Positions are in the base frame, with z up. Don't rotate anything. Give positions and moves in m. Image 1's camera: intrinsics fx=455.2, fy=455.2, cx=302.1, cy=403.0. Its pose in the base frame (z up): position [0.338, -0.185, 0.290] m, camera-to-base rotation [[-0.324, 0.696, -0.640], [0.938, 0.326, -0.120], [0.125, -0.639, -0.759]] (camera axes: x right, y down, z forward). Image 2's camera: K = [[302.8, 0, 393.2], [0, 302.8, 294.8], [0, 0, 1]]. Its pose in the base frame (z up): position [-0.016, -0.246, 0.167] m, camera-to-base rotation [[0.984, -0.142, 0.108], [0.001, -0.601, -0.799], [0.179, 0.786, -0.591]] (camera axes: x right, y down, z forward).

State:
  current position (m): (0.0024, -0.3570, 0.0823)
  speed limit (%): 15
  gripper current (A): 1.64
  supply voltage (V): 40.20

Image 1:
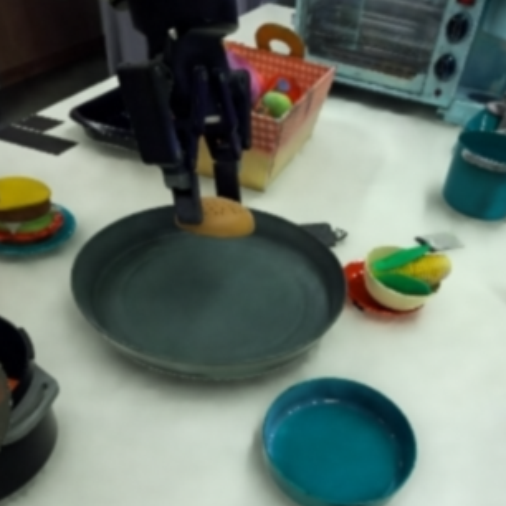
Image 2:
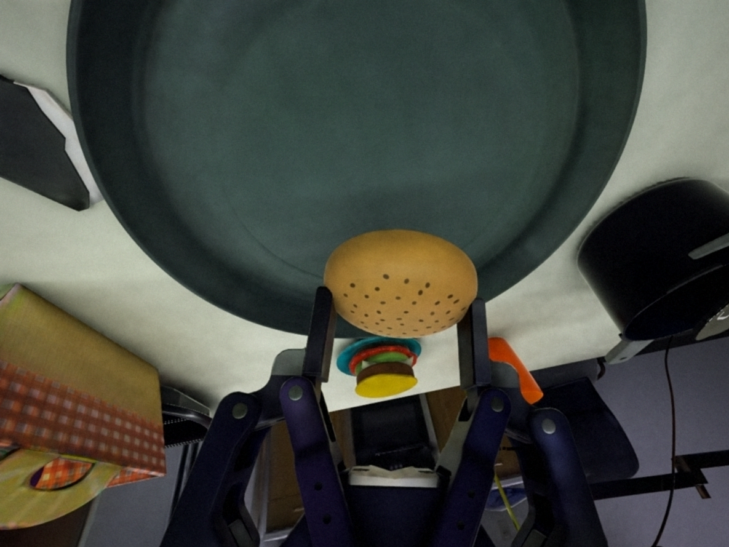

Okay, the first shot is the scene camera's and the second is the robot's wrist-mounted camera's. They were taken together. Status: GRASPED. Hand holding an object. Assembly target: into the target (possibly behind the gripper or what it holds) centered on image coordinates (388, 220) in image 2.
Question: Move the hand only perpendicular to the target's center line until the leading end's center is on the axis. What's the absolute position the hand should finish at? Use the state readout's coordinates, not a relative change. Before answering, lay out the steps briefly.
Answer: Now at (0.0024, -0.3570, 0.0823)
Move by (0.0017, 0.0012, 0.0000)
x: 0.0024 + 0.0017 = 0.0041
y: -0.3570 + 0.0012 = -0.3558
z: 0.0823 + 0.0000 = 0.0823
So: (0.0041, -0.3558, 0.0823)
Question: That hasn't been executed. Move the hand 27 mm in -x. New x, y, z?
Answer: (-0.0246, -0.3570, 0.0823)
